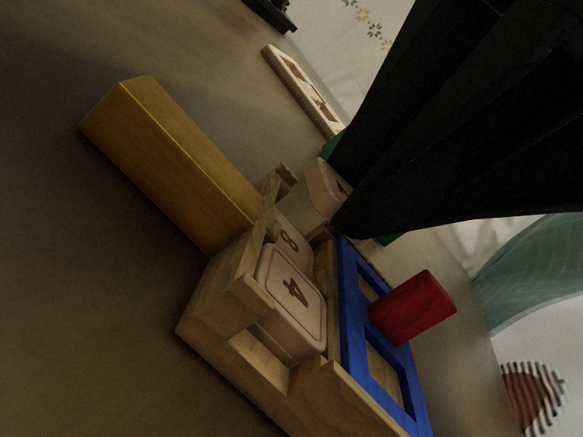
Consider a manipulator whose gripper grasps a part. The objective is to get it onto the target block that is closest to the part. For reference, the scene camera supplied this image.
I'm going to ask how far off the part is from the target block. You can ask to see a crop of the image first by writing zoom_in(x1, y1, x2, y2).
zoom_in(220, 170, 380, 330)
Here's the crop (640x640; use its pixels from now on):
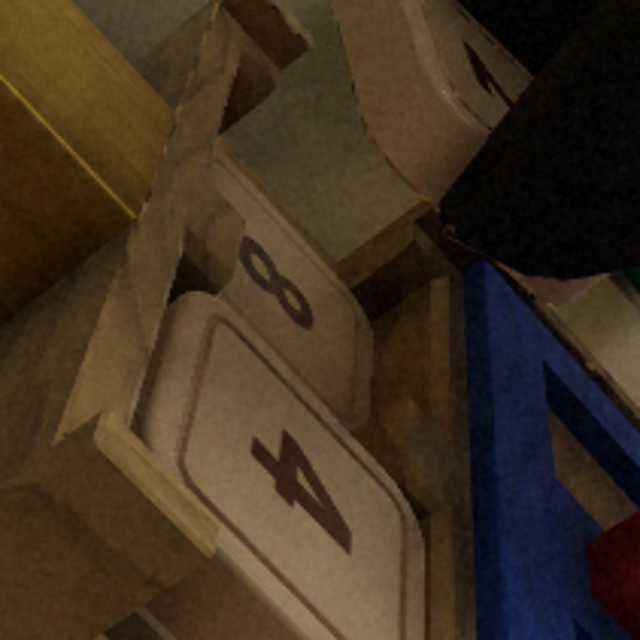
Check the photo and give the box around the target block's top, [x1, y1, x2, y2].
[153, 117, 379, 469]
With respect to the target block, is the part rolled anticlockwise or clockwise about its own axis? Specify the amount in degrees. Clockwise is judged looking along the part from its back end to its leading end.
anticlockwise, 16.4°
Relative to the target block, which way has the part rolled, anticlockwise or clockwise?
anticlockwise
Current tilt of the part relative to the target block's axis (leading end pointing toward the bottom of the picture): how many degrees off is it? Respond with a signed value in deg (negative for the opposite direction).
1.3
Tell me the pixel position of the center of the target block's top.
x=277, y=283
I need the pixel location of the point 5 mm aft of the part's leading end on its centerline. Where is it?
x=487, y=116
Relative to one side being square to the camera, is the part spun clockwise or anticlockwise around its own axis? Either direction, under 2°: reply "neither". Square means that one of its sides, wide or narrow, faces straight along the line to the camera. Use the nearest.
anticlockwise
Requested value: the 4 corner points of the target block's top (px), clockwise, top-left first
x=194, y=117, x=379, y=318, x=371, y=469, x=153, y=240
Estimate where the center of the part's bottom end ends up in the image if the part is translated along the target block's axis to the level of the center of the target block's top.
x=277, y=274
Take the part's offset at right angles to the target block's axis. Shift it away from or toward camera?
Toward
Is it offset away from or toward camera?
Away
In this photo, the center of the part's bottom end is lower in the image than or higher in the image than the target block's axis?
higher
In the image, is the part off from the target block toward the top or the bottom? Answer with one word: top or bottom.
top
